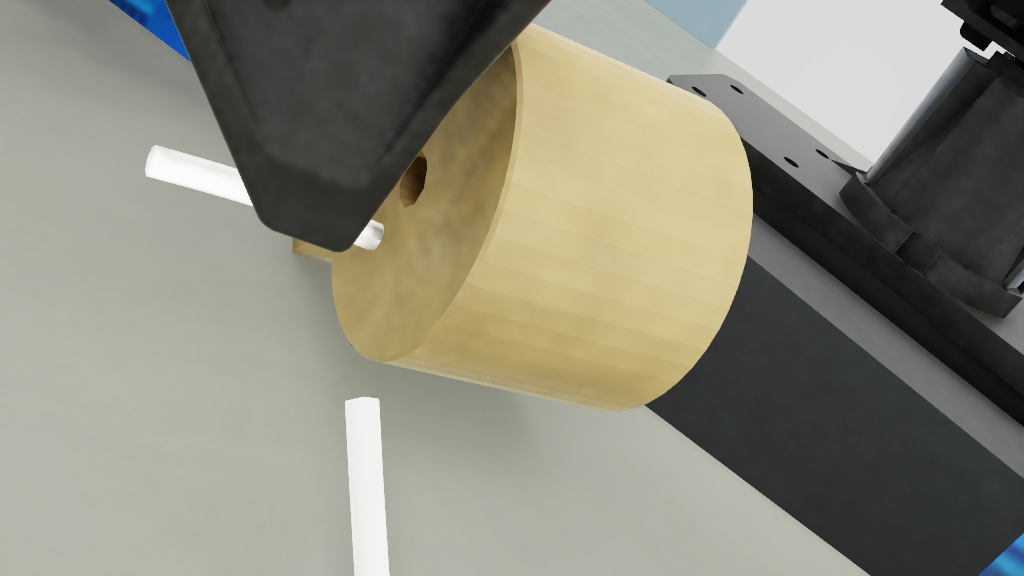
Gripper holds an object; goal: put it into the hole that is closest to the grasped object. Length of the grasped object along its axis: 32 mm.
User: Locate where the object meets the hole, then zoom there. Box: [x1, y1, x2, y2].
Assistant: [180, 60, 520, 400]
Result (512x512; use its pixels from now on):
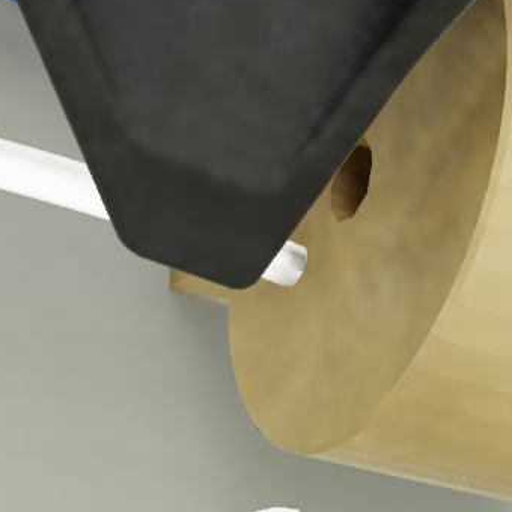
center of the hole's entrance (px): x=350, y=178
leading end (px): x=298, y=267
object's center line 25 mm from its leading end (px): x=32, y=177
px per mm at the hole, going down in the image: 10.6
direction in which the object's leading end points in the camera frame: [0.82, 0.28, 0.51]
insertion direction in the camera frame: [0.82, 0.23, 0.52]
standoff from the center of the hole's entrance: 5 mm
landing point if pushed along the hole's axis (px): x=344, y=281

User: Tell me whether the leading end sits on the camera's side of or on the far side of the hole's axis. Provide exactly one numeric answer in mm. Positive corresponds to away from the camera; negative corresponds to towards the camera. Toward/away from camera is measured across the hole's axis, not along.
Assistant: -5

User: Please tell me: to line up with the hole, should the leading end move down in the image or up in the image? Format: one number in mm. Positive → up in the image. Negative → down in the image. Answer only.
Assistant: 9

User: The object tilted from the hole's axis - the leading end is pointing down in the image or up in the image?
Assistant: down

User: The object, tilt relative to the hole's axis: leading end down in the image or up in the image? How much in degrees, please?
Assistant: down, 2.5°
